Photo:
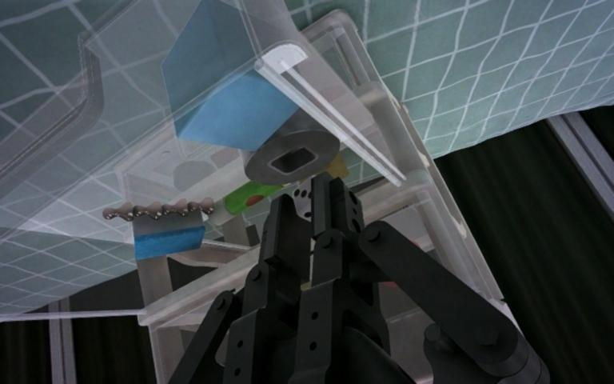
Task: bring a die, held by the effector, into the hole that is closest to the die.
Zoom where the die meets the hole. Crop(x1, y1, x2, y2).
crop(270, 140, 380, 250)
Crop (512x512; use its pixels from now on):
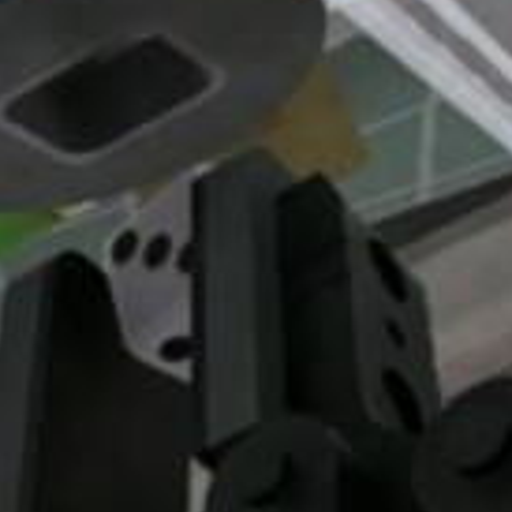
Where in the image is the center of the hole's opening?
(109, 96)
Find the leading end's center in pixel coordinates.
(196, 226)
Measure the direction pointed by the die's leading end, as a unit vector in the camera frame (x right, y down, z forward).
[-0.20, -0.71, 0.68]
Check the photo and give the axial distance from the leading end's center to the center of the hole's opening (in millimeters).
17.8 mm
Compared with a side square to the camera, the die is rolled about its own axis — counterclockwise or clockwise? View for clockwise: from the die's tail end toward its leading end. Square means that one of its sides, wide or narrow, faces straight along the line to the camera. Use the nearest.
counterclockwise
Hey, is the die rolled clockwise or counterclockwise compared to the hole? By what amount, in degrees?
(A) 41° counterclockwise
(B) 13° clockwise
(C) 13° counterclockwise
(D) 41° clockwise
C
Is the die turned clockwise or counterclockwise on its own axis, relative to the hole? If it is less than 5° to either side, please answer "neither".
counterclockwise
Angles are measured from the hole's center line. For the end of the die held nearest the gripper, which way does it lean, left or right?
left
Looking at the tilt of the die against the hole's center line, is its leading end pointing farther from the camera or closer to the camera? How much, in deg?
farther, 20°
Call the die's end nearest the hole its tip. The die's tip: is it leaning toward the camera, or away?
away
